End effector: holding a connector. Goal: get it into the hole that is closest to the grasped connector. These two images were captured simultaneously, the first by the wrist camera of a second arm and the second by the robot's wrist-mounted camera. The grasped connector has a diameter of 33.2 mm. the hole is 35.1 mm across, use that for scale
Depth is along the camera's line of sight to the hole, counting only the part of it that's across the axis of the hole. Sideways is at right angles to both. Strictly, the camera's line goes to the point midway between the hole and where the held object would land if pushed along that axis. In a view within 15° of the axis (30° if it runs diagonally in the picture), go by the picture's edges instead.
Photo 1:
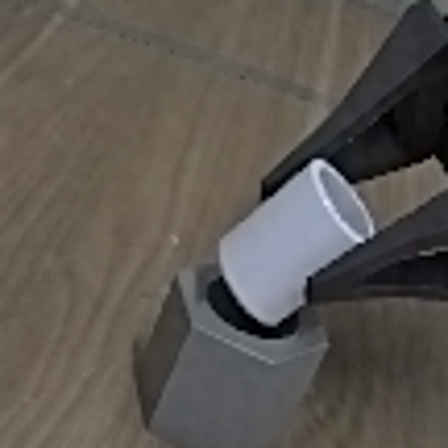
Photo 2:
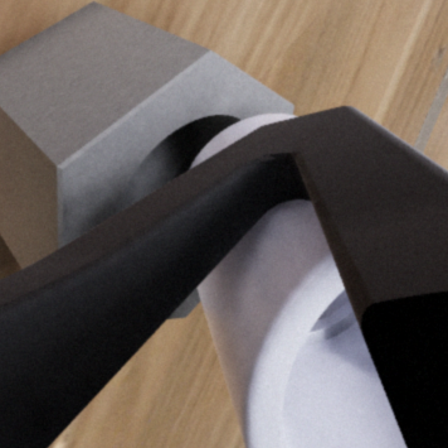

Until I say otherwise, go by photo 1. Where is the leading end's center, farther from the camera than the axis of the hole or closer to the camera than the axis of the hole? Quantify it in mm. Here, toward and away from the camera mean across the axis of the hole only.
6.6 mm closer
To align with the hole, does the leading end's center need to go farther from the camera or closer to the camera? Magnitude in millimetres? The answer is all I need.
6.6 mm farther
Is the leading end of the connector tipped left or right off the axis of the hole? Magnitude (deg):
29° left
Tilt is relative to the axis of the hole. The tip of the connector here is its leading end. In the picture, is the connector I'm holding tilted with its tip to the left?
Yes
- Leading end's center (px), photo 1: (247, 282)
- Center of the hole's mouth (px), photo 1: (252, 306)
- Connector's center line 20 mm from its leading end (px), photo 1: (293, 245)
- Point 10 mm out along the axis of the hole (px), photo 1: (263, 281)
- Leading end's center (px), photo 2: (266, 198)
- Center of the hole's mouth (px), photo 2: (197, 200)
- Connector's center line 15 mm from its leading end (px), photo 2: (298, 237)
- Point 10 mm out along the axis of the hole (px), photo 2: (232, 226)
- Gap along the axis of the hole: 10.9 mm
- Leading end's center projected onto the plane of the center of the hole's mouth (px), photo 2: (228, 172)
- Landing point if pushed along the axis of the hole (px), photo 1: (236, 310)
